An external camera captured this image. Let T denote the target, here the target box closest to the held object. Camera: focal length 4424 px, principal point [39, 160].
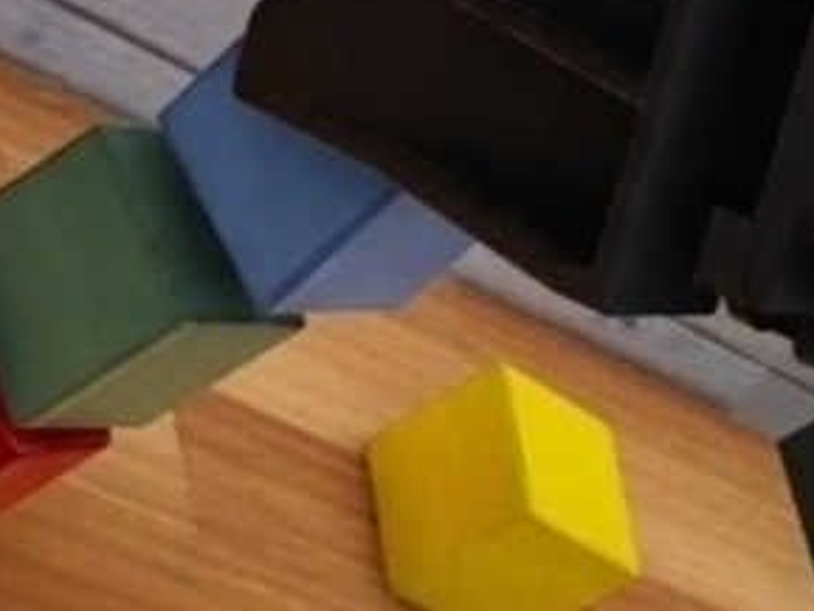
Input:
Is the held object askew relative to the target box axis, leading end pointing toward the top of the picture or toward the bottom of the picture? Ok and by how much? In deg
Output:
down, 8 degrees
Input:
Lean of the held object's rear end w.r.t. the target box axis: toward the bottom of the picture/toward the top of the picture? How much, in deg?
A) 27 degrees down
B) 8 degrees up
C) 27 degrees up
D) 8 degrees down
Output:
B
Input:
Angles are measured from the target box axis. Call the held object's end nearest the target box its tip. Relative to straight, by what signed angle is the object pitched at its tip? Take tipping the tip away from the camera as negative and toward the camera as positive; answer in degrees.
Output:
-4°
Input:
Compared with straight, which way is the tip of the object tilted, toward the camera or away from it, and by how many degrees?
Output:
Away from the camera, 4°
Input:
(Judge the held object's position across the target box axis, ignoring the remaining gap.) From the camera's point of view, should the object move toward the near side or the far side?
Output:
Toward the near side.
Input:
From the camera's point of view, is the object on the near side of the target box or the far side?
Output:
The far side.
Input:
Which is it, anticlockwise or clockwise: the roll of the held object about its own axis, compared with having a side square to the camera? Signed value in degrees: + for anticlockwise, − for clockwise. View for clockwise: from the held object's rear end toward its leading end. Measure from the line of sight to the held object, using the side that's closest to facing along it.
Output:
-25
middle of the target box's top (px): [207, 223]
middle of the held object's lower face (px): [277, 215]
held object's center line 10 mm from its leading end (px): [327, 169]
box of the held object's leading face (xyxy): [150, 115, 401, 317]
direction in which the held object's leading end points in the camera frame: [-0.60, 0.58, 0.55]
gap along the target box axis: 7.5 mm
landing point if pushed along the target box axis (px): [233, 243]
